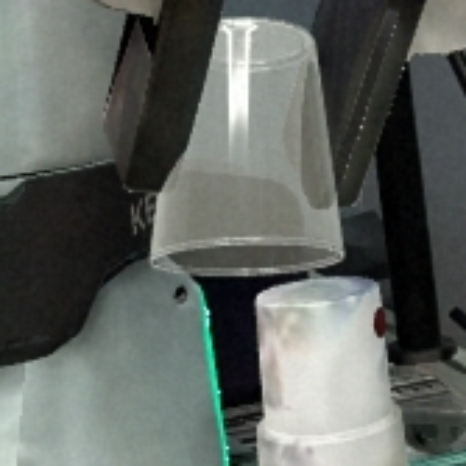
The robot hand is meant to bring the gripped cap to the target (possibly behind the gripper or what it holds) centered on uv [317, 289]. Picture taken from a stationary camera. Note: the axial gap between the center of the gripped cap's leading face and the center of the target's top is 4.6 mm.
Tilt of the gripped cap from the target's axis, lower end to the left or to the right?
left
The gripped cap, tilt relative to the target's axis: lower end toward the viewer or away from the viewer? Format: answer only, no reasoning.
toward
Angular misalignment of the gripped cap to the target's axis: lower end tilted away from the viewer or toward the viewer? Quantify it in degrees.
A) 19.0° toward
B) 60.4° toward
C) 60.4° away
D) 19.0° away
A
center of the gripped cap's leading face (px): (248, 261)
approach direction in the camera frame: [0.09, 1.00, 0.03]
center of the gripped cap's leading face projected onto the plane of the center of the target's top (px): (251, 293)
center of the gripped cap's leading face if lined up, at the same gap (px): (314, 256)
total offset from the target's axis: 0.0096 m
